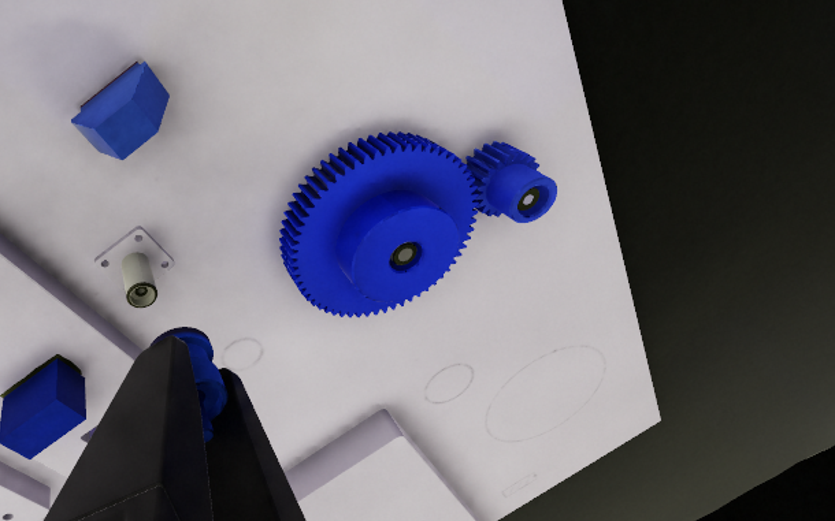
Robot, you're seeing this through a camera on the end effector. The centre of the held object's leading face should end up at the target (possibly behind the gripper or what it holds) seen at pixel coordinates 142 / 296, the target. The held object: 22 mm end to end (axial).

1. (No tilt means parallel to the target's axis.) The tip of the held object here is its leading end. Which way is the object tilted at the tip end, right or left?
Left
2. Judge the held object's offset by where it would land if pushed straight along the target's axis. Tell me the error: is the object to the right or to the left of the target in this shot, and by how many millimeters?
To the right, 5.4 millimeters
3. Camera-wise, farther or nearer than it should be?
Nearer
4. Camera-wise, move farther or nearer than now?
Farther
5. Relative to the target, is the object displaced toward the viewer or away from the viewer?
Toward the viewer
